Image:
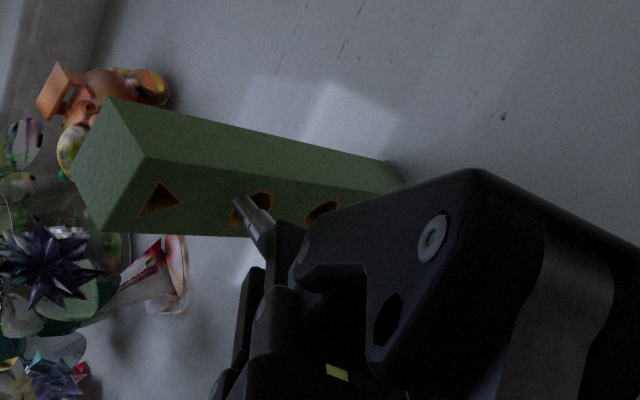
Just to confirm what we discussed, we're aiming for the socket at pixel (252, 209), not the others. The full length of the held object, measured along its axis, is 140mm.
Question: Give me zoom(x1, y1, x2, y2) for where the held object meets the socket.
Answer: zoom(150, 130, 300, 280)
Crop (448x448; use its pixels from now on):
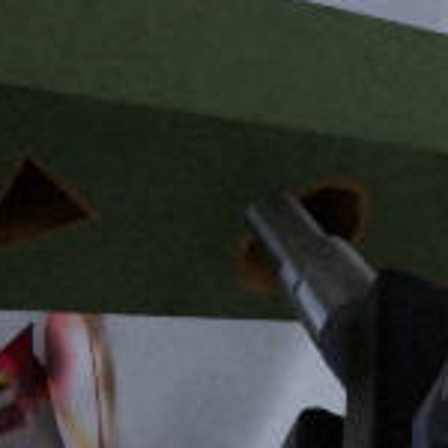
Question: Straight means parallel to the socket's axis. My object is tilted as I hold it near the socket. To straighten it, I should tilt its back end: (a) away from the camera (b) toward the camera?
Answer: a
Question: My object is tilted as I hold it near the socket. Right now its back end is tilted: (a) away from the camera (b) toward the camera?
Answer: b
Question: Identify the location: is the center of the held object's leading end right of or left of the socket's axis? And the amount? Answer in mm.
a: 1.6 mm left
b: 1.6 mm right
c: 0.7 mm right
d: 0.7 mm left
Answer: a
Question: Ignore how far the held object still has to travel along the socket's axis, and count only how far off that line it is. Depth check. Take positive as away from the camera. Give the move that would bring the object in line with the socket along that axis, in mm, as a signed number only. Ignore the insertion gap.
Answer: +17.2
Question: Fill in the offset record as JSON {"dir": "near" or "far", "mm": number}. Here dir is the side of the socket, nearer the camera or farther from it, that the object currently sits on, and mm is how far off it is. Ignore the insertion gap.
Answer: {"dir": "near", "mm": 17.2}
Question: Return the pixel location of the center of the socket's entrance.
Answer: (305,236)
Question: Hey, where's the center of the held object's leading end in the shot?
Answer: (269,211)
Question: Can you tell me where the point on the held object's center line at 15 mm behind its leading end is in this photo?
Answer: (331,289)
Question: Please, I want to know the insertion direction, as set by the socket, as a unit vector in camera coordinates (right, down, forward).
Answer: [-0.54, -0.67, 0.50]
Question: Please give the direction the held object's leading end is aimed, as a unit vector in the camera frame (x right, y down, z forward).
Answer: [-0.51, -0.54, 0.67]
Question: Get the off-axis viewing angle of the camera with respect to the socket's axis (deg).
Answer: 57 degrees
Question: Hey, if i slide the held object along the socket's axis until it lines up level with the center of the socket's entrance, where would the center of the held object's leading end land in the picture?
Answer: (244,174)
